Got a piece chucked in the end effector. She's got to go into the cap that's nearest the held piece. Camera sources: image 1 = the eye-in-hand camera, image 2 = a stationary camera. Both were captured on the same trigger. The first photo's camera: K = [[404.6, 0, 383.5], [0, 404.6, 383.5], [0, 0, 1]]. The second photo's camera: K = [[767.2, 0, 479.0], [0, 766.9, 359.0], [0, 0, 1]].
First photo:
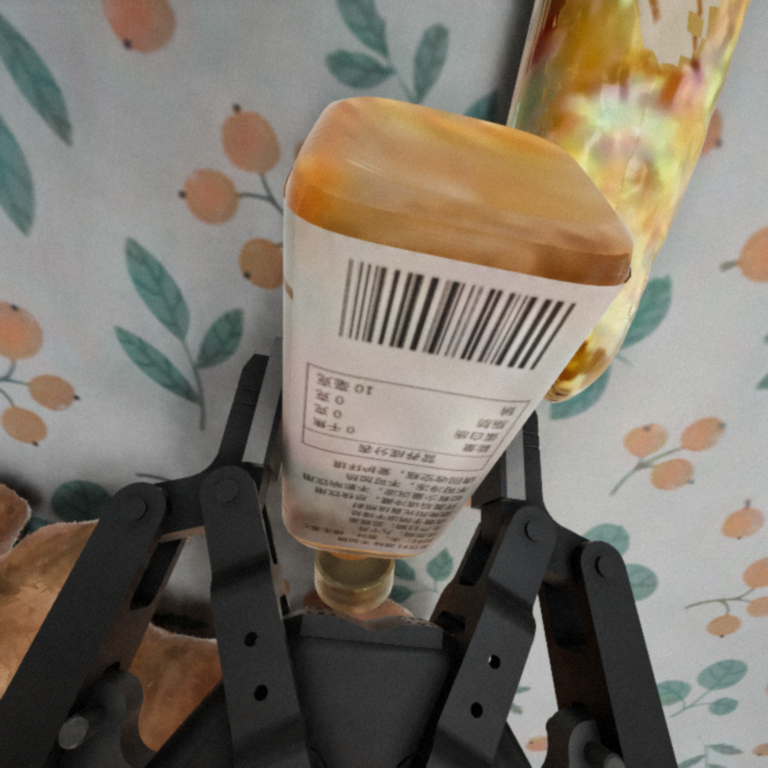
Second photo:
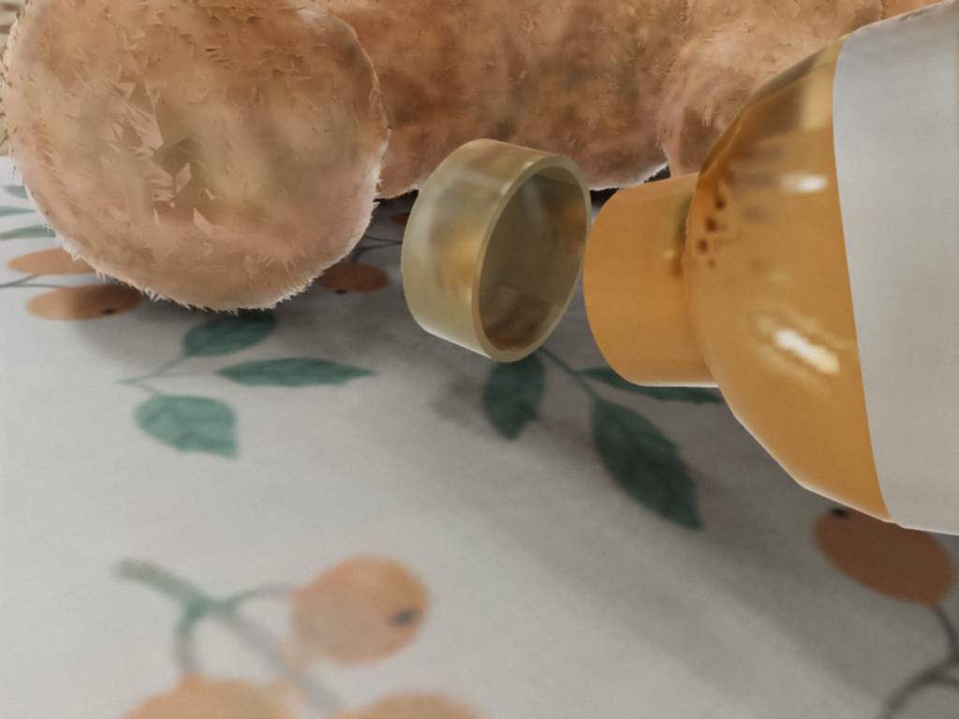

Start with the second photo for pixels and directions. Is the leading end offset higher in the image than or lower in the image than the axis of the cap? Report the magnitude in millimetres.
higher, 2 mm
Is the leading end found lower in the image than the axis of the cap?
no
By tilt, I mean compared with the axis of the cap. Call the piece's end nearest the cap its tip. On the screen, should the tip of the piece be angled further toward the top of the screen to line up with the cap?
Yes
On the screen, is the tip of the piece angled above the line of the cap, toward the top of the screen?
No
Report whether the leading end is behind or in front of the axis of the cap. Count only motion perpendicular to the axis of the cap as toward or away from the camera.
behind
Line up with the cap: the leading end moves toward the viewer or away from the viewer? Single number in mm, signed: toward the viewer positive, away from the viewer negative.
2
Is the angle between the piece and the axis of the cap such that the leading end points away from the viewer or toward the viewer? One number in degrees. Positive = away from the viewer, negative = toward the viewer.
16
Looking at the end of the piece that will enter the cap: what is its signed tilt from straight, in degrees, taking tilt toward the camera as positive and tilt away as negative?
-16°
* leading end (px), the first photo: (352,522)
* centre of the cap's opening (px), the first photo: (355,554)
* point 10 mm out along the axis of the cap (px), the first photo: (356,539)
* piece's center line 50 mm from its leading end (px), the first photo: (368,467)
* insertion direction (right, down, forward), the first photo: [-0.06, 0.92, 0.40]
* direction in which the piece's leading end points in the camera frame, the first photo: [-0.18, 0.67, 0.72]
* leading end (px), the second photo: (646,286)
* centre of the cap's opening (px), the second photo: (536,262)
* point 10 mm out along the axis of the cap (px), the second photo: (582,277)
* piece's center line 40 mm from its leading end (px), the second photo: (891,262)
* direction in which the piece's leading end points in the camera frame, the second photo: [-0.68, 0.01, 0.73]
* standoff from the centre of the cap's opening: 22 mm
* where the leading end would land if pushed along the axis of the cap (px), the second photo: (543,253)
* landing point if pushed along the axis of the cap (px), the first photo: (350,556)
